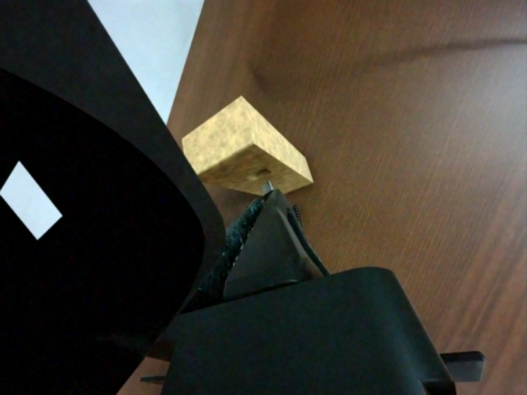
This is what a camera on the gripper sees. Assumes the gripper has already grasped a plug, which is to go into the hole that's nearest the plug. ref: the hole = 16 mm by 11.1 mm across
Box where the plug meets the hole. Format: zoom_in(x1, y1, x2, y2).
zoom_in(220, 120, 320, 220)
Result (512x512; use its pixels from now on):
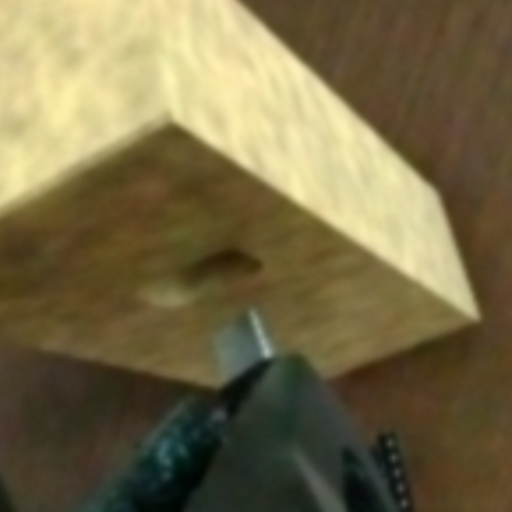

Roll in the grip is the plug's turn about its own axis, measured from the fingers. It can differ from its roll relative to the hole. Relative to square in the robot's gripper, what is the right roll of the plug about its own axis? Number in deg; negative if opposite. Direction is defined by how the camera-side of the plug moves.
-16

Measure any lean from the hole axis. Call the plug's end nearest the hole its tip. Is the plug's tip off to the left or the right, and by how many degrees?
The left, 5°

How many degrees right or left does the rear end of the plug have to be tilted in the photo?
5° left.

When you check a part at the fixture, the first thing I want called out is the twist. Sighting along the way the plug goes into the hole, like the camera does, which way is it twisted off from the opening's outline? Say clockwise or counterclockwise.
counterclockwise

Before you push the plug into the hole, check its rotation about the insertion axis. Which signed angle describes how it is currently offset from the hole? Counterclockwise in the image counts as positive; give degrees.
+15°

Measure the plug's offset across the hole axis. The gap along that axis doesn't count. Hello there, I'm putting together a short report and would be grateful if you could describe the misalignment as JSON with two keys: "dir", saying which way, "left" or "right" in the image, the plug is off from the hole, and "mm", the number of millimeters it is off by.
{"dir": "right", "mm": 2.9}

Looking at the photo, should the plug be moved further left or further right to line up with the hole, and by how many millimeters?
Further left, 2.9 mm

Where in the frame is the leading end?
(234, 323)

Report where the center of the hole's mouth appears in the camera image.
(199, 280)

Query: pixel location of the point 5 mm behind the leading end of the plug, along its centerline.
(247, 357)

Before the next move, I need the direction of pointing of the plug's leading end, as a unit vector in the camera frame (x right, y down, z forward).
[-0.32, -0.90, 0.30]

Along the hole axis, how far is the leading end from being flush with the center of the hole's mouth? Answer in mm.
7.2 mm

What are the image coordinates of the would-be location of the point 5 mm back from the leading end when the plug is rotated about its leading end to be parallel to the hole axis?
(244, 358)
